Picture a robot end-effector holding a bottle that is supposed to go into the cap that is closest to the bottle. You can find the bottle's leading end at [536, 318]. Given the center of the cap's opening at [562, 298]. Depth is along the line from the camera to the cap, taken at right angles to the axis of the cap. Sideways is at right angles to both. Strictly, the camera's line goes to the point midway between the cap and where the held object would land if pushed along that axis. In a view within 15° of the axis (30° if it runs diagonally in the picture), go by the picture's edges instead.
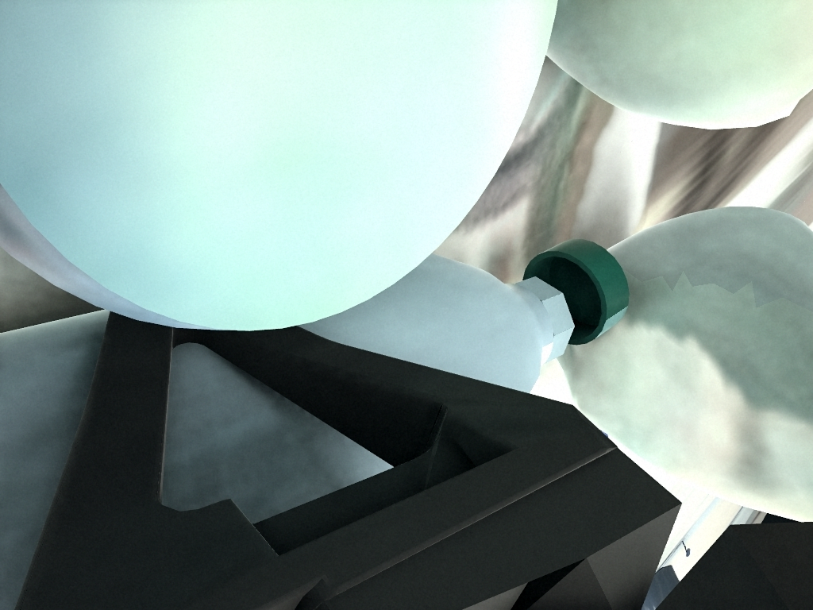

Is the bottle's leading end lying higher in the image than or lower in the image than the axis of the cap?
Lower
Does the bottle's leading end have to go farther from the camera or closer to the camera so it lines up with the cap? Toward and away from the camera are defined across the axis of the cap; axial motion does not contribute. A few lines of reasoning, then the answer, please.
Leading end at [536, 318], cap at [562, 298]
Gap along the axis ≈ 11.9 mm
Pushed straight in, it lands at [558, 305]
Its miss has a component of 6.9 px farther from the camera
Scale that way ≈ 2.18 px/mm
Offset = 6.9 / 2.18 = 3.2 mm
So: Closer
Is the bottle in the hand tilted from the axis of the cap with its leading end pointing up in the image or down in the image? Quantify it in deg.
Down, 5 degrees
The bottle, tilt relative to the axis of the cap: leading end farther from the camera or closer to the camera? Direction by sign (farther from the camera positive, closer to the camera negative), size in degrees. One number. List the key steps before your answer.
If it were straight, the bottle would be seen about 46° from end-on
It's seen about 39° from end-on
Its back end leans 46 - 39 = 7° closer to the camera, so its leading end points farther from the camera
So: 7
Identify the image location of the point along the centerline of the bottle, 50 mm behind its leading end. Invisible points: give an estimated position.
[430, 363]
